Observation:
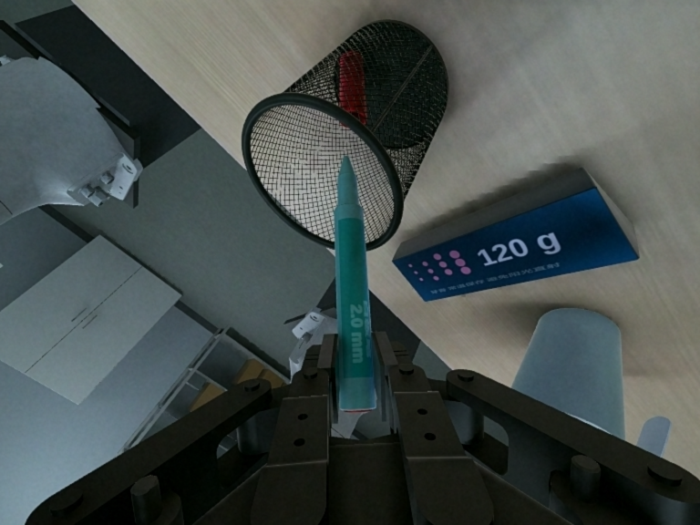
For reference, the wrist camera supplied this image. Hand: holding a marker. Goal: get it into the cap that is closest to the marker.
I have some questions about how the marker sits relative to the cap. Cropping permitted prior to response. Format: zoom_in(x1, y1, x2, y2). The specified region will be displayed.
zoom_in(270, 80, 400, 210)
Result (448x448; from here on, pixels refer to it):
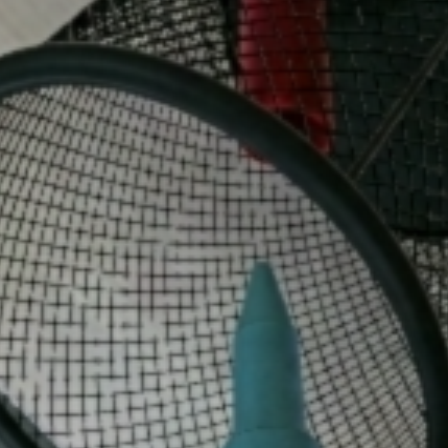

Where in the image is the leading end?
(262, 266)

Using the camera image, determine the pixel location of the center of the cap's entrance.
(286, 139)

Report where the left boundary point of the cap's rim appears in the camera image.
(246, 141)

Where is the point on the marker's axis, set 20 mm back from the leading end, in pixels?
(266, 368)

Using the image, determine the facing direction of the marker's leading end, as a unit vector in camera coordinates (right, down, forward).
[-0.04, -0.94, 0.34]

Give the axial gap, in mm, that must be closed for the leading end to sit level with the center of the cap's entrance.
23.7 mm

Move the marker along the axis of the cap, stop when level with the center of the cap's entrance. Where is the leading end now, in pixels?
(259, 142)

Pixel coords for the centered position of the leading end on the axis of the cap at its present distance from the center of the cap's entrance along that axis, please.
(290, 264)

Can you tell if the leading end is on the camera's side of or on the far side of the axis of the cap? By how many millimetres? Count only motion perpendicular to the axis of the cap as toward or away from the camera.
0.3 mm to the far side

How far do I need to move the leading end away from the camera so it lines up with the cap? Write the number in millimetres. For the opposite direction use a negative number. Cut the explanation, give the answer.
-0.3

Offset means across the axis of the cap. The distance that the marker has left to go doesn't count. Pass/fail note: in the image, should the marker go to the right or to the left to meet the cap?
To the right

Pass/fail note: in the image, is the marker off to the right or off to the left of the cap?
Off to the left

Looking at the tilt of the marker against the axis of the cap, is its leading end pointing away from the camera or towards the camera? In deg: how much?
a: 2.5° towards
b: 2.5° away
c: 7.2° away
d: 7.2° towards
c
